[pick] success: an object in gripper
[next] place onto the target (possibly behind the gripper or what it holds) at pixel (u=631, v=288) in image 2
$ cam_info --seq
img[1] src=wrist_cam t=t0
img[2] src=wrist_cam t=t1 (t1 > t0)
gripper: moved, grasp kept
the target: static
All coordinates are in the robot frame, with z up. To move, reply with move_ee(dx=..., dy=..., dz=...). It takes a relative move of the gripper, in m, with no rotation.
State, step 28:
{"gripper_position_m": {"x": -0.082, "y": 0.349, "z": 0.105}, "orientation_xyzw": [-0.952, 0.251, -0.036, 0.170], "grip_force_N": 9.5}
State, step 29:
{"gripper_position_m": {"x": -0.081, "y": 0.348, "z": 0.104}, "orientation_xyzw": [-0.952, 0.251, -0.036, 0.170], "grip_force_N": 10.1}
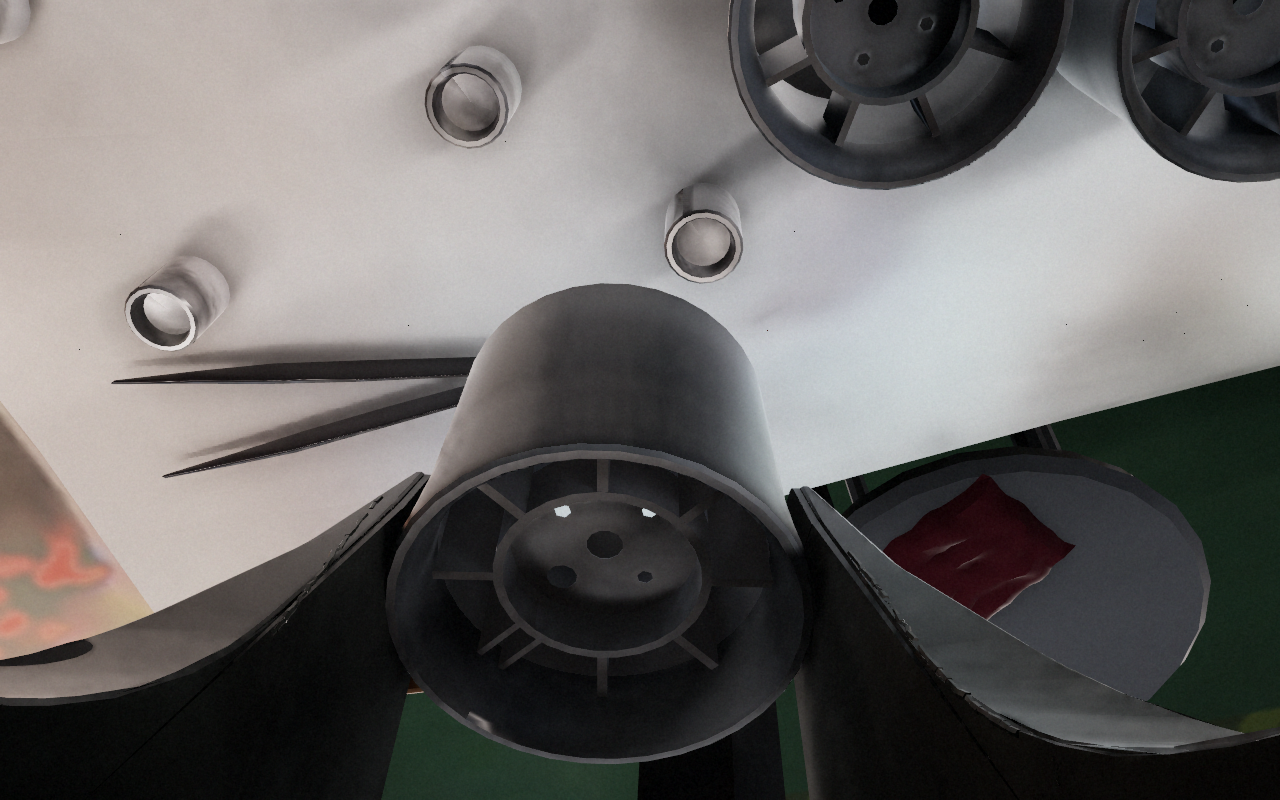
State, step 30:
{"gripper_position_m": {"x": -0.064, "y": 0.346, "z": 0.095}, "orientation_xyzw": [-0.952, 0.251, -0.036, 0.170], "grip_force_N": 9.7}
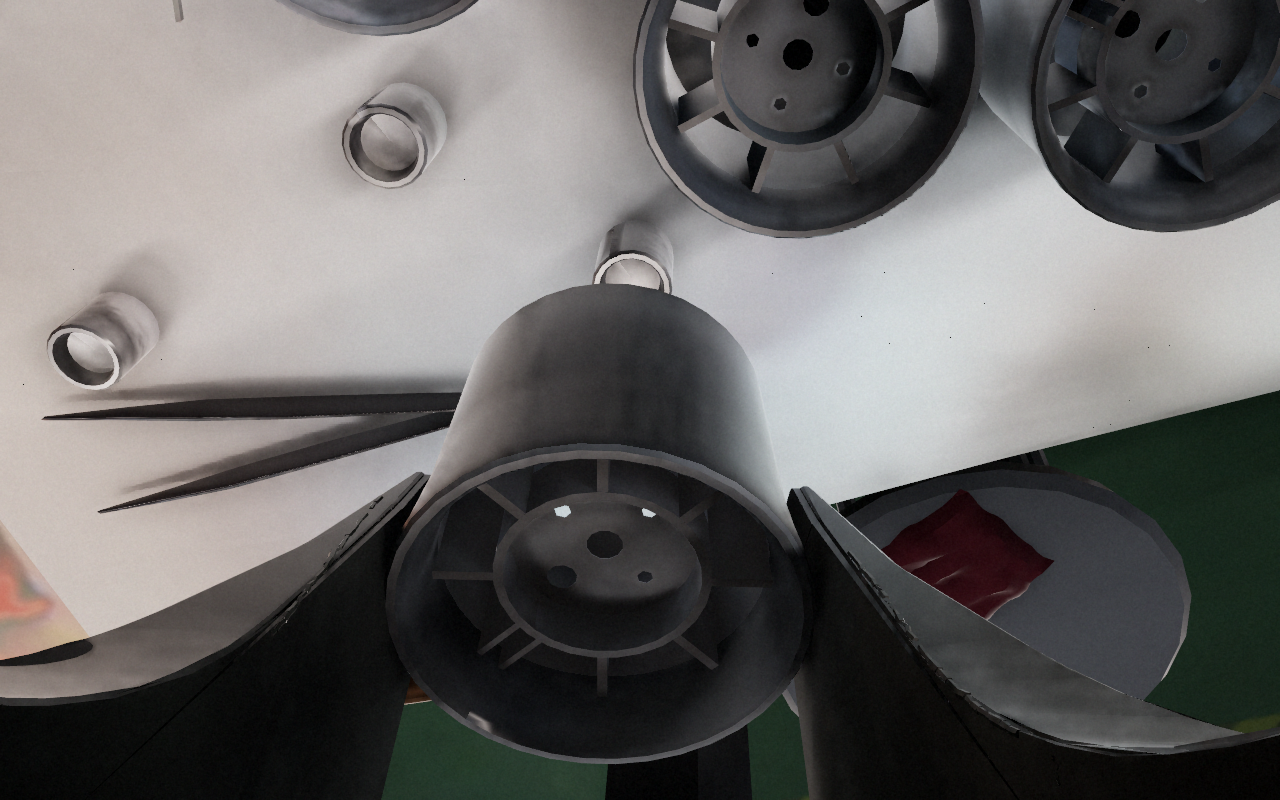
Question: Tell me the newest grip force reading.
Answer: 9.7 N

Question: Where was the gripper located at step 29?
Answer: {"x": -0.081, "y": 0.348, "z": 0.104}

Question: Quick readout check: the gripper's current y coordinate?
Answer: 0.346

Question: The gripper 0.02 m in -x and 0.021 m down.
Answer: move_ee(dx=-0.020, dy=0.000, dz=-0.021)
